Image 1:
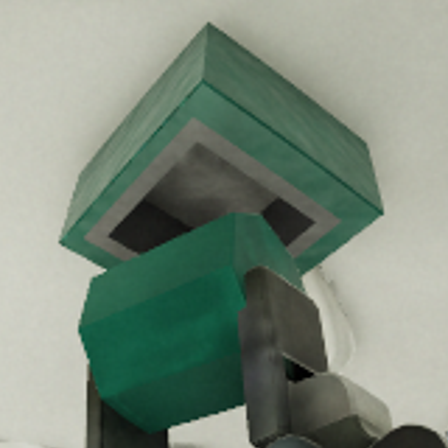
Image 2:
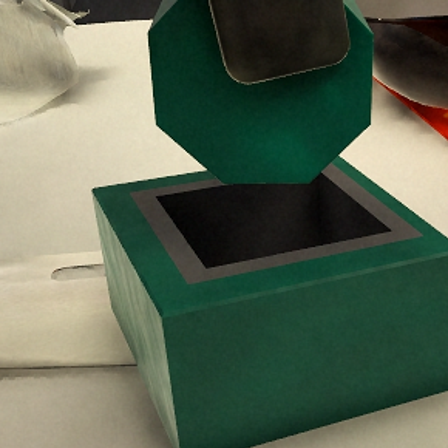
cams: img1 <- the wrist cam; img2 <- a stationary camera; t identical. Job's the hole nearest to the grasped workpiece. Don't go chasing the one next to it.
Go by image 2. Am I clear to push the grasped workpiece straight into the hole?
No. Tilt the grasped workpiece's rear end 2 deg left, pivoting on its leading end. Roll it 19 deg counterclockwise, as seen from its rear end. Then guide it straight in.

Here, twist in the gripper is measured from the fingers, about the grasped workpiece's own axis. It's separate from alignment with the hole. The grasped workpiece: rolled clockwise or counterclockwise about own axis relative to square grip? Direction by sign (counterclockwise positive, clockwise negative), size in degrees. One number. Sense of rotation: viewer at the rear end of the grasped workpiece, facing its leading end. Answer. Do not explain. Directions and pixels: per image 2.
-7

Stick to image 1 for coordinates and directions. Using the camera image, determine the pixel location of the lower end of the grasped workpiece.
(208, 266)

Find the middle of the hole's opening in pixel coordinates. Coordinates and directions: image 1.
(209, 229)

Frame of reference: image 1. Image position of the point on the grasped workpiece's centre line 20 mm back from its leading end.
(203, 326)

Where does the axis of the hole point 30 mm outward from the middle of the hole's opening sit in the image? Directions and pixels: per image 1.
(204, 314)

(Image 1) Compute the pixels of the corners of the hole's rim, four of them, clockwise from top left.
(196, 141), (316, 222), (219, 300), (107, 236)

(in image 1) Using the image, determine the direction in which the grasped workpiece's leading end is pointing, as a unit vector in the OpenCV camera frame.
[0.09, -0.69, 0.72]

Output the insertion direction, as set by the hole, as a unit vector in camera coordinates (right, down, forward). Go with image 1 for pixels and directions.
[0.07, -0.71, 0.70]

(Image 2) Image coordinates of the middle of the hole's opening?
(268, 213)

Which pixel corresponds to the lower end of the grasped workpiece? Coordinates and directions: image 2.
(265, 149)

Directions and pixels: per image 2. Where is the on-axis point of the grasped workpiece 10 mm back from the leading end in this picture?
(263, 102)

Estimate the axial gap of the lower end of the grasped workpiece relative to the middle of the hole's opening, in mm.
14.5

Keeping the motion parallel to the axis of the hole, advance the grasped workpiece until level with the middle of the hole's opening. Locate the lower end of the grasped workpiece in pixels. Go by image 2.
(269, 213)

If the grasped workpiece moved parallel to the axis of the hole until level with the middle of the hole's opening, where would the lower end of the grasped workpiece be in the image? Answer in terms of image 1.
(210, 228)
